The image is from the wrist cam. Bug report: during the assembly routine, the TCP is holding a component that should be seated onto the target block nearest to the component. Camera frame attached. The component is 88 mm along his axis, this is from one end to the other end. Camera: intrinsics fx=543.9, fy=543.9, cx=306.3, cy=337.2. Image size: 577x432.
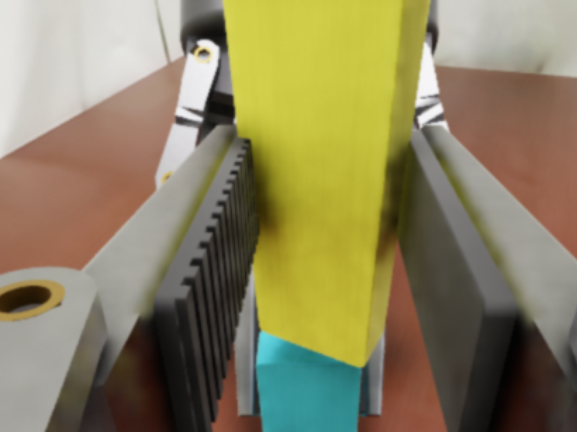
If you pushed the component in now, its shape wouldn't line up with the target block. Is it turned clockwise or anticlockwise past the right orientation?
It's turned clockwise past it.

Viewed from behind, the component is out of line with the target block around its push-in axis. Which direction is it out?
Clockwise

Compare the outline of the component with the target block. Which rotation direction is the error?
Clockwise

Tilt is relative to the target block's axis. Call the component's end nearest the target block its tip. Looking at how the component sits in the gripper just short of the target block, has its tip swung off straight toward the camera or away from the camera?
Its tip has swung 6° away from the camera.

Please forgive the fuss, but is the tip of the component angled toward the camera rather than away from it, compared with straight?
No

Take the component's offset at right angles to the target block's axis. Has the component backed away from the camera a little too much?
No

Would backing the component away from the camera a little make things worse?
No

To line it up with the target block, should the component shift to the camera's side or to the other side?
the other side

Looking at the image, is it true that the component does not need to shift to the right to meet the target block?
Yes

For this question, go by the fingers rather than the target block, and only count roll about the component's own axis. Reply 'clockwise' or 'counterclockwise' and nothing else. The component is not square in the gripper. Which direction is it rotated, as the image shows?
clockwise

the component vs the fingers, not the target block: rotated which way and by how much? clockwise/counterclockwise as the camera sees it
clockwise, 25°
